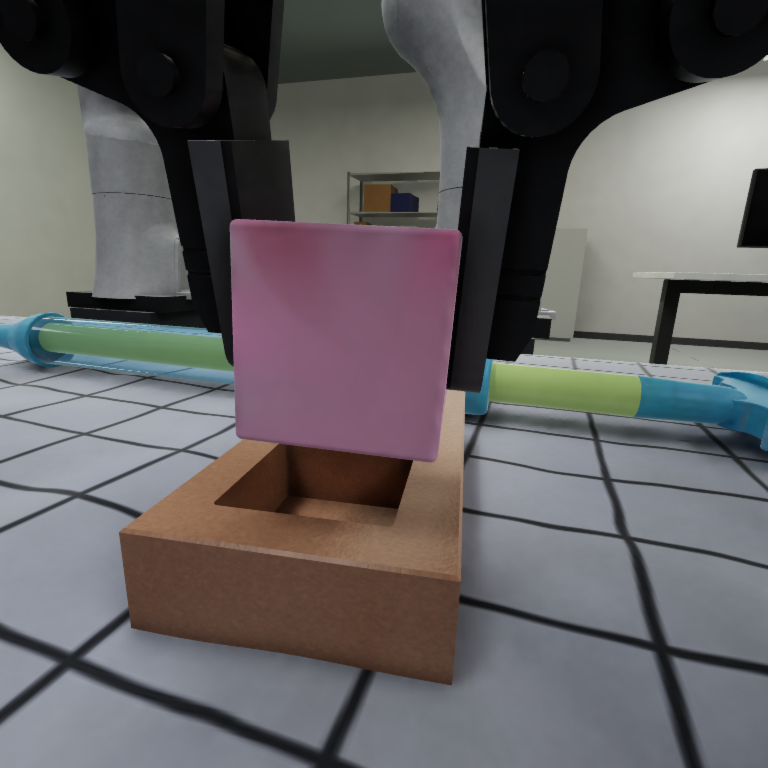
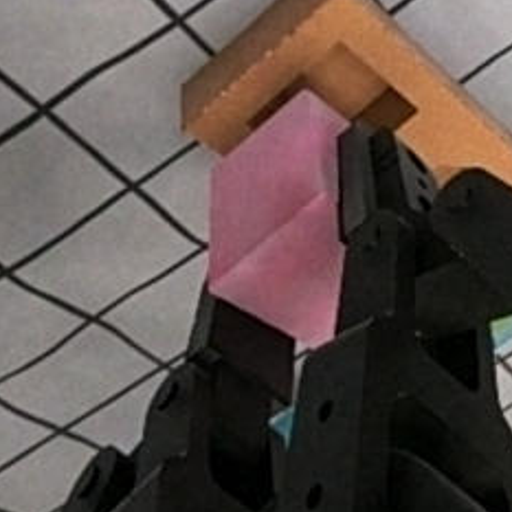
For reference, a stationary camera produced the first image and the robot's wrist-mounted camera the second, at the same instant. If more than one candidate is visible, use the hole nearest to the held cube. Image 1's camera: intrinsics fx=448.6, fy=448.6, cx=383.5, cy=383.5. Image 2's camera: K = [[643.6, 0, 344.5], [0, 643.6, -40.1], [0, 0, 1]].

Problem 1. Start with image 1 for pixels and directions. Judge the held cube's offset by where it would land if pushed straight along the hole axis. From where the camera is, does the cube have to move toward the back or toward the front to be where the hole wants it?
back
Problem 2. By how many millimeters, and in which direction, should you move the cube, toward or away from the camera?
10.2 mm away from the camera
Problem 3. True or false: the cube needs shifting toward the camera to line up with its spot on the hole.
False
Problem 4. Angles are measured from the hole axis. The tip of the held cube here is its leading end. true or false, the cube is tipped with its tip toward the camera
false
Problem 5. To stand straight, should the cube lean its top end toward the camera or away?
away
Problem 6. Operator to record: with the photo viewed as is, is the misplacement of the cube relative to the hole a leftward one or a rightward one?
Rightward
